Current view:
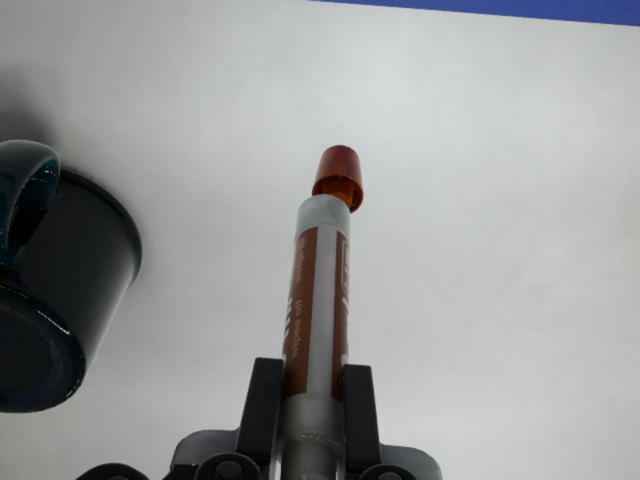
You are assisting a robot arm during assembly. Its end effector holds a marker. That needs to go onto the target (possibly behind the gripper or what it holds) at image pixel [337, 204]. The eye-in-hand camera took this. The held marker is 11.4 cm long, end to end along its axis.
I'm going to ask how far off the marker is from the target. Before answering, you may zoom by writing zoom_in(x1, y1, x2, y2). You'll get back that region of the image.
zoom_in(250, 140, 400, 290)
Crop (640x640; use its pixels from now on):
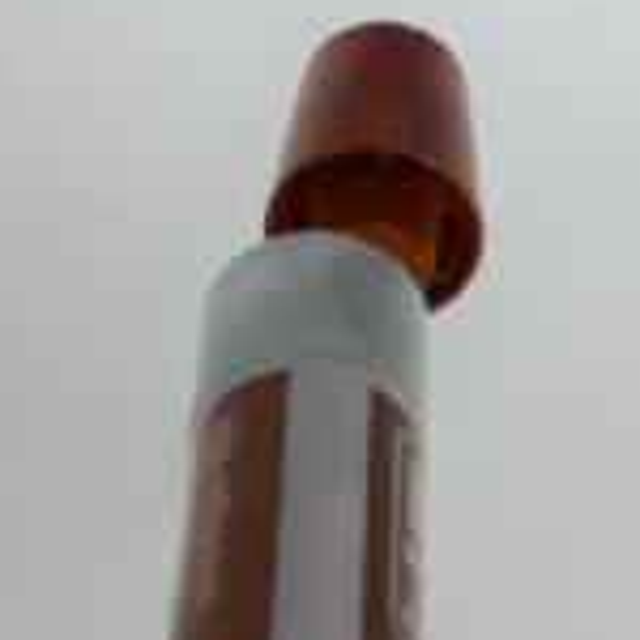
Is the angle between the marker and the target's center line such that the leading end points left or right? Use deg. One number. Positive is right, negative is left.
-0.7
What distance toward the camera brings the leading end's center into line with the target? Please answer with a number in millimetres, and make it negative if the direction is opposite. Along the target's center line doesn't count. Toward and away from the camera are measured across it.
-3.3
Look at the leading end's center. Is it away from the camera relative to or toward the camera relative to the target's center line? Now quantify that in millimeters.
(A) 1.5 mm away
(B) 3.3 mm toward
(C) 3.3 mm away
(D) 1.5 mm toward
B
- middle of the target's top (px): [371, 273]
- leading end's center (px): [315, 324]
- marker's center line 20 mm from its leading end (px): [305, 487]
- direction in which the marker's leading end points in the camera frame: [0.04, -0.61, 0.79]
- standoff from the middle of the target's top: 12.3 mm
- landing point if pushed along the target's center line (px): [322, 235]
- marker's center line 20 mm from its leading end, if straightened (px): [302, 485]
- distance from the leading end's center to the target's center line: 5.3 mm
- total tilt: 0.8°
